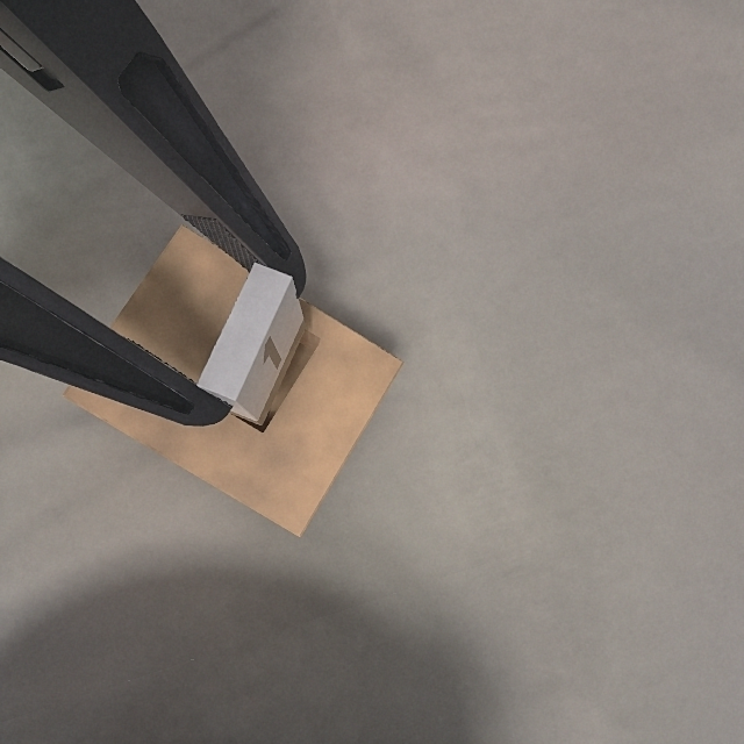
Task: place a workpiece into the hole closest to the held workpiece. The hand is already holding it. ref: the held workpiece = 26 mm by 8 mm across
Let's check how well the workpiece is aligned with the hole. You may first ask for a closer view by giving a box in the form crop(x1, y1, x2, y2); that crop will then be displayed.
crop(170, 260, 360, 450)
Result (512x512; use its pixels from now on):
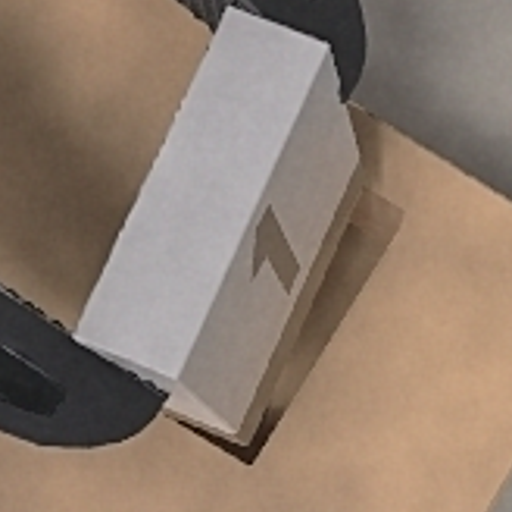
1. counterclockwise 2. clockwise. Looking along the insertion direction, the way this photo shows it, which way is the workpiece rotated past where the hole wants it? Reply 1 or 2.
1
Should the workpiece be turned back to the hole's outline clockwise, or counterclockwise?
clockwise
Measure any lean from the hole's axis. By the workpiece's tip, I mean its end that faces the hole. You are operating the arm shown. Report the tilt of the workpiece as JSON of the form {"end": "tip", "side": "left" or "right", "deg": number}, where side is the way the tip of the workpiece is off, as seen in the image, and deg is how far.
{"end": "tip", "side": "right", "deg": 8}
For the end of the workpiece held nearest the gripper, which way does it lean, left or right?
left
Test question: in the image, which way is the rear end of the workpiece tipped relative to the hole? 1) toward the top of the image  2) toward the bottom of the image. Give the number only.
1
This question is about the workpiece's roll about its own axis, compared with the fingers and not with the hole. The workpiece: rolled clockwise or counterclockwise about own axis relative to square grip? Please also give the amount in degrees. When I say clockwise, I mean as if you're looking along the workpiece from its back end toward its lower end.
8° counterclockwise
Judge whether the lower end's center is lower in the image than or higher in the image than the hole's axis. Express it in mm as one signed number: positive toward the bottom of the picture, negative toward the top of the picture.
-0.4
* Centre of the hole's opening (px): (286, 311)
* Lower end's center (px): (270, 298)
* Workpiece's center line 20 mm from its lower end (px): (235, 241)
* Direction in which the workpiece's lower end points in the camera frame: [-0.02, 0.22, 0.98]
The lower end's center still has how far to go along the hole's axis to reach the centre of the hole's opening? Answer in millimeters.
Unclear when looking along the axis: roughly 0 to 12 mm. A side view would settle it.
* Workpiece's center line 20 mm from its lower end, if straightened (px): (269, 263)
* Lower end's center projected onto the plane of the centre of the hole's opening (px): (270, 306)
